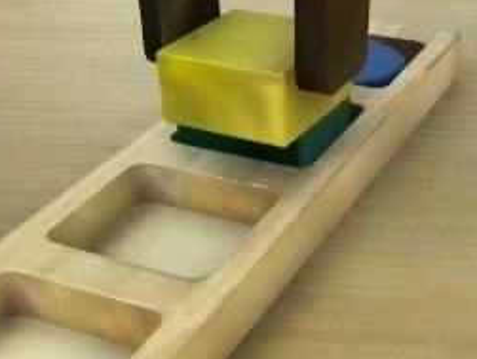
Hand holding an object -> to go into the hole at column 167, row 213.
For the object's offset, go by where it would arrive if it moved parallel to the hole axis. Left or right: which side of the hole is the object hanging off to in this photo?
right
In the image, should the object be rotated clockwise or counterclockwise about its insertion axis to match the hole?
counterclockwise
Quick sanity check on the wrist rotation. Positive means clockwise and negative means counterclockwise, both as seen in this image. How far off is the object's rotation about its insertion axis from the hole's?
4°
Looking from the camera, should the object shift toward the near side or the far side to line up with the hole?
Near side
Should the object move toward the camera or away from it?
toward
